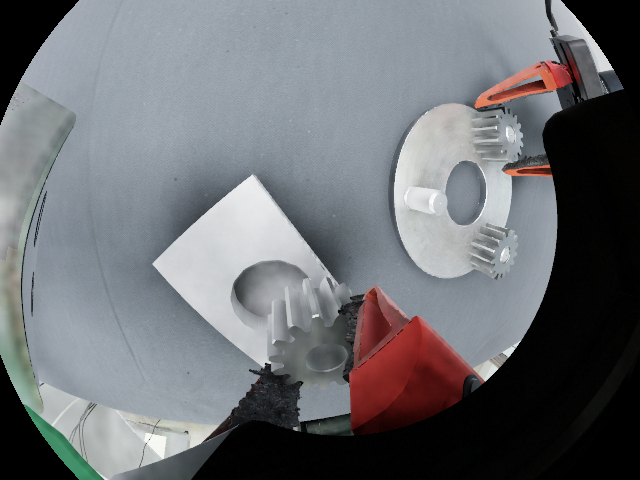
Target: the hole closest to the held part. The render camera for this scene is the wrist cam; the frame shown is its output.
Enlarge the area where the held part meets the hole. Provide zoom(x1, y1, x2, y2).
zoom(180, 170, 450, 440)
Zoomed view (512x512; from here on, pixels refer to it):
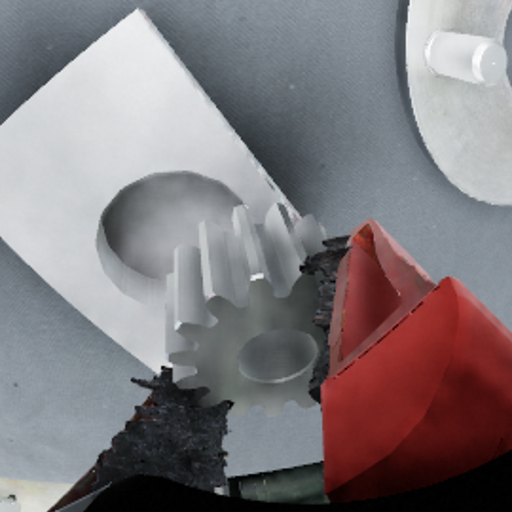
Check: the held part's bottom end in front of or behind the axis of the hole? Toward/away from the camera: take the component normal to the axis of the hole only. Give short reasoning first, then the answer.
Leading end at x=257, y=280, hole at x=176, y=246
Gap along the axis ≈ 19.1 mm
Pushed straight in, it lands at x=242, y=241
Its miss has a component of 9.5 px away from the viewer
Scale that way ≈ 3.17 px/mm
Offset = 9.5 / 3.17 = 3.0 mm
Answer: behind
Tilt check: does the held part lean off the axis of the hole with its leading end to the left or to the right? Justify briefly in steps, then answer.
Leading end at x=257, y=280
20 mm back along its center line: x=272, y=339
If it were straight, that would be at x=278, y=334
The difference has a component of 6.6 px to the left
At about 5.0 px/mm, that's 6.6 / 5.0 = 1.3 mm
Its back end leans asin(1.3 / 20) = 4° that way, so its leading end points to the right
Answer: right
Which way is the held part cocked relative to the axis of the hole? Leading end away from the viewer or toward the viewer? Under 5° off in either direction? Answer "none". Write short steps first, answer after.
If it were straight, the held part would be seen about 37° from end-on
It's seen about 39° from end-on
Its back end leans 39 - 37 = 2° away from the viewer, so its leading end points toward the viewer
Answer: none
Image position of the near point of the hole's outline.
x=157, y=172
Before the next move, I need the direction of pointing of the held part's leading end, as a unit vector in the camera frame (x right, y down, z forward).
[-0.17, -0.33, 0.93]
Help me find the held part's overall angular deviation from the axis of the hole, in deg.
5°
